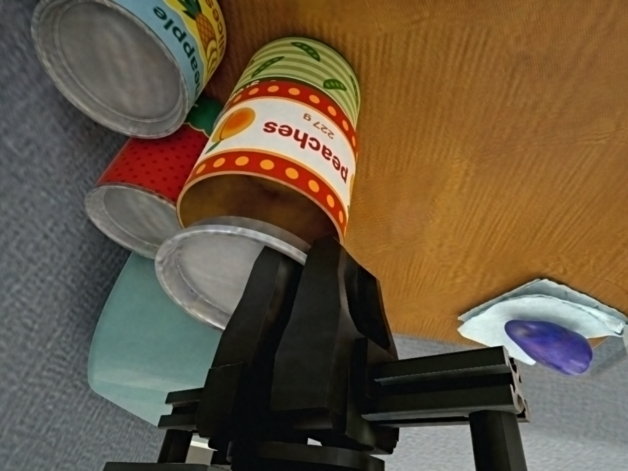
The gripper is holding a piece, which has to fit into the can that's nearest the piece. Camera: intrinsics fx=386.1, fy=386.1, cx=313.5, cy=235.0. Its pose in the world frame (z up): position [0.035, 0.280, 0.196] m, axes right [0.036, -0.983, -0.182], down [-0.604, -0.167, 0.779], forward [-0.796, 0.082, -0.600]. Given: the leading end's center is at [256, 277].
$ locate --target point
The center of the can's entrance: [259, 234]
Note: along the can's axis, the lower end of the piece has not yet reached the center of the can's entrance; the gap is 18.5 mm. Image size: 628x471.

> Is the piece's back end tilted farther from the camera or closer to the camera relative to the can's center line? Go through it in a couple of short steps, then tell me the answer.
If it were straight, the piece would be seen about 61° from end-on
It's seen about 56° from end-on
Its back end leans 61 - 56 = 5° closer to the camera, so its leading end points farther from the camera
Answer: closer
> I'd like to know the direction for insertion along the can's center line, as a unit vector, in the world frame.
[0.00, 0.00, -1.00]
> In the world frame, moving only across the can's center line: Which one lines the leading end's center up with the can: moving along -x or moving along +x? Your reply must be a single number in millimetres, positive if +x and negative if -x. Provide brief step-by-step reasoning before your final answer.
Move right ≈ -3.7 mm, along [-0.25, -0.97, 0.00]
Move farther from the camera ≈ 0.1 mm, along [-0.97, 0.25, 0.00]
x: -3.7 × -0.25 + 0.1 × -0.97 = 0.8 mm
Answer: 0.8
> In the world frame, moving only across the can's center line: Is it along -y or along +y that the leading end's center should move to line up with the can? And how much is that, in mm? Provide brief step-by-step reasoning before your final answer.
Move right ≈ -3.7 mm, along [-0.25, -0.97, 0.00]
Move farther from the camera ≈ 0.1 mm, along [-0.97, 0.25, 0.00]
y: -3.7 × -0.97 + 0.1 × 0.25 = 3.6 mm
Answer: 3.6 mm +y
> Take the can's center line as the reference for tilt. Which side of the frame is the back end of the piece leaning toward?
Left
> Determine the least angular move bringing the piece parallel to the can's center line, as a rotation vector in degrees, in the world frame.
[2, -6, 0]
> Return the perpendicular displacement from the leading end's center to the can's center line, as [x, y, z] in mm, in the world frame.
[0.8, 3.7, 0.0]
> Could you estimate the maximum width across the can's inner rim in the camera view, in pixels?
165
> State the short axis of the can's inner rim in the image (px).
94
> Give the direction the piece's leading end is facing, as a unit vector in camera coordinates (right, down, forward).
[0.21, -0.71, 0.67]
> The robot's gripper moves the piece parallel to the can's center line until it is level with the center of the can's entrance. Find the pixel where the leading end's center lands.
[268, 237]
